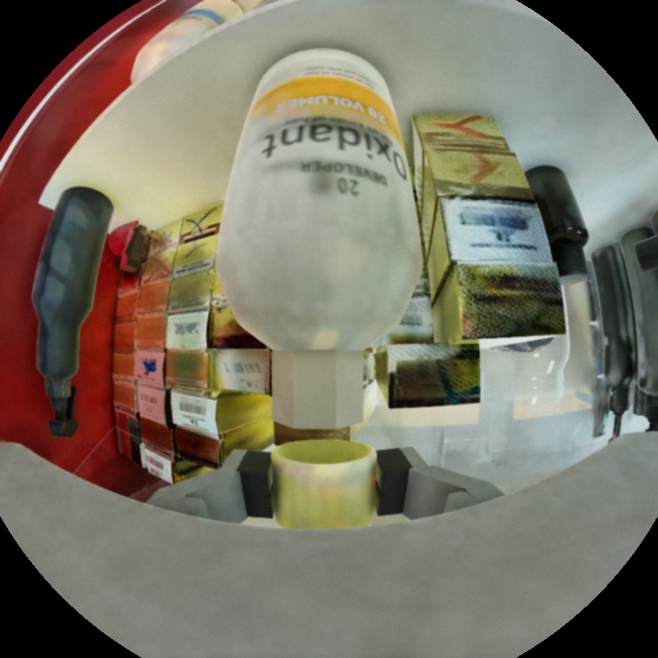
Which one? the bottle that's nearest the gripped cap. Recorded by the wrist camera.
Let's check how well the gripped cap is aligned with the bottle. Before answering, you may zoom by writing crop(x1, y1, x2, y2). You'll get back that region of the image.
crop(220, 350, 410, 540)
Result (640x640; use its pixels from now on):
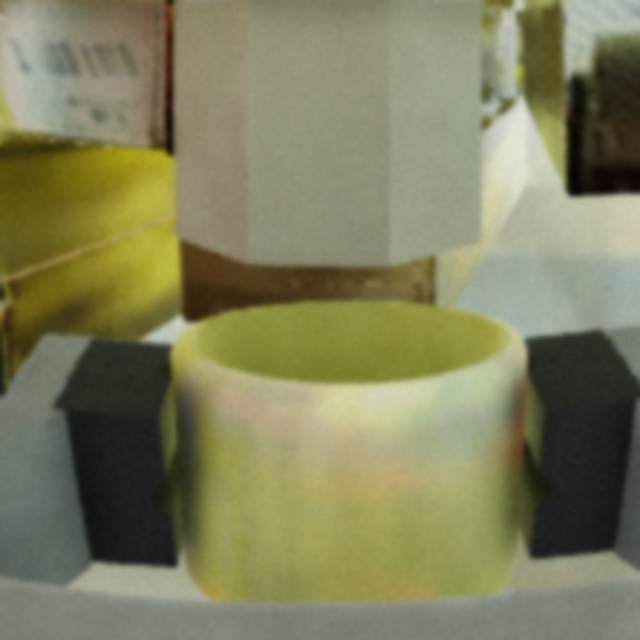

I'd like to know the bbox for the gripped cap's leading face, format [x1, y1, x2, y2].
[171, 297, 527, 391]

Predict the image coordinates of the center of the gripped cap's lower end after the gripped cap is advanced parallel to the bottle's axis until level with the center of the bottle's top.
x=348, y=225

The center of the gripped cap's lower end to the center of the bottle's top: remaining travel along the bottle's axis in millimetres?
11 mm

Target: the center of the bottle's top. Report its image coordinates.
x=331, y=229

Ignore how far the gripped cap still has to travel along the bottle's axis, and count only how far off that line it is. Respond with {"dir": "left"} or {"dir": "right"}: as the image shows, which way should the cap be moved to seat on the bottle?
{"dir": "left"}

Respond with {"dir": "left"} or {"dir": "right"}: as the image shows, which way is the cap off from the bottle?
{"dir": "right"}

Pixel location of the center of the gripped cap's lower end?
x=349, y=335

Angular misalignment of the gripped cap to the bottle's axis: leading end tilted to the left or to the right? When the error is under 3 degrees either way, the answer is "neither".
neither

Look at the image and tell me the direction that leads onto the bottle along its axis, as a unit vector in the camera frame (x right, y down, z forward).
[0.00, -0.99, 0.12]

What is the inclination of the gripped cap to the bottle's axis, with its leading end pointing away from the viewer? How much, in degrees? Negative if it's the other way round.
5

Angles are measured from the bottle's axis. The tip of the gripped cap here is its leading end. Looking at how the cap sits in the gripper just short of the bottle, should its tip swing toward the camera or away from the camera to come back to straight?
Its tip should swing 5° toward the camera.

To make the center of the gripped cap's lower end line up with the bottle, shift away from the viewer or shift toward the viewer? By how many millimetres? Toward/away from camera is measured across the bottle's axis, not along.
2 mm toward

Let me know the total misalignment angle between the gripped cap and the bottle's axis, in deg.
5
